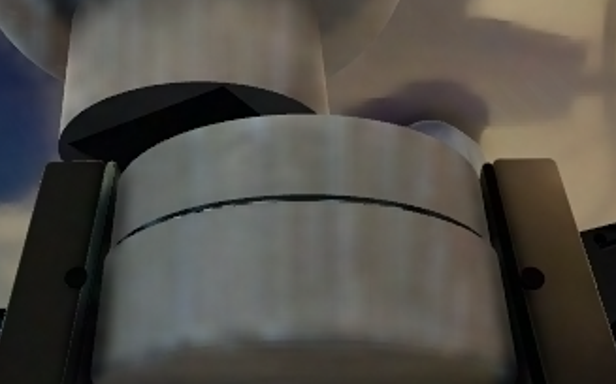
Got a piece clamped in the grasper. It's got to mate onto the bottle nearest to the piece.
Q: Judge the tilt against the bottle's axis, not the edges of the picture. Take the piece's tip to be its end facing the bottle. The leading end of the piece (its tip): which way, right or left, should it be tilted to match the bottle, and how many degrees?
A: Left, 3°
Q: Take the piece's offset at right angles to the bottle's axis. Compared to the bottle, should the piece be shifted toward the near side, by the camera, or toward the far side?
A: Toward the far side, 2.4 mm.
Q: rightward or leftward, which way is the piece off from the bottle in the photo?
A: rightward
